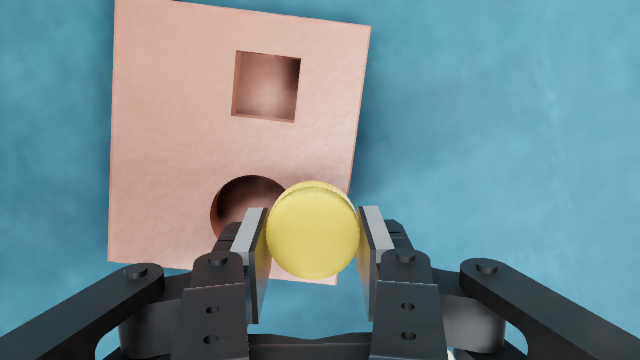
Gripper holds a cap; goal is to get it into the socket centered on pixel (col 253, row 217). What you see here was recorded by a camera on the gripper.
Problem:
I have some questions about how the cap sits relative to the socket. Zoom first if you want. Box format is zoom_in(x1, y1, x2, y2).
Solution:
zoom_in(130, 40, 440, 350)
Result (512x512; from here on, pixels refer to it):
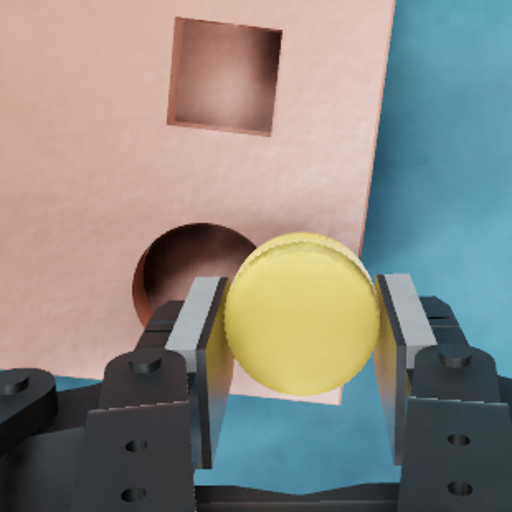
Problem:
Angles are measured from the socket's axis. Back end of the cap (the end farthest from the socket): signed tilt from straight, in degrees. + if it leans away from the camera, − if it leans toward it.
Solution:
-7.3°
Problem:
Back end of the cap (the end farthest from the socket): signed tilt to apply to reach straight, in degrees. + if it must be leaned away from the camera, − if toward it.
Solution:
7.3°
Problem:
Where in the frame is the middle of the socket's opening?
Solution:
[203, 292]
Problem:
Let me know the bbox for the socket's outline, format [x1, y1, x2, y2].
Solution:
[132, 223, 274, 359]
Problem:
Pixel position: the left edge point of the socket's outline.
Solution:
[133, 277]
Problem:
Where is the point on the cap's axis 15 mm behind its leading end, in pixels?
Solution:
[302, 316]
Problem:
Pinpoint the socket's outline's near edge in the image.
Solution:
[217, 224]
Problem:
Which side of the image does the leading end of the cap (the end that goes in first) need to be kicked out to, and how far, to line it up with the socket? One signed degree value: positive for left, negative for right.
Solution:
1.9°
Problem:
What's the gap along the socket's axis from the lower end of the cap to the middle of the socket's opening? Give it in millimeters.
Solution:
7 mm
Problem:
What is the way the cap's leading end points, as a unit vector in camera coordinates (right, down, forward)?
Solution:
[-0.01, -0.07, 1.00]
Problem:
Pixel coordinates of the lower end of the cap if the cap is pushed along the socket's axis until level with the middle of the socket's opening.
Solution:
[302, 293]
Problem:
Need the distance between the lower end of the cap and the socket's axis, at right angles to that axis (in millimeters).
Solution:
22 mm
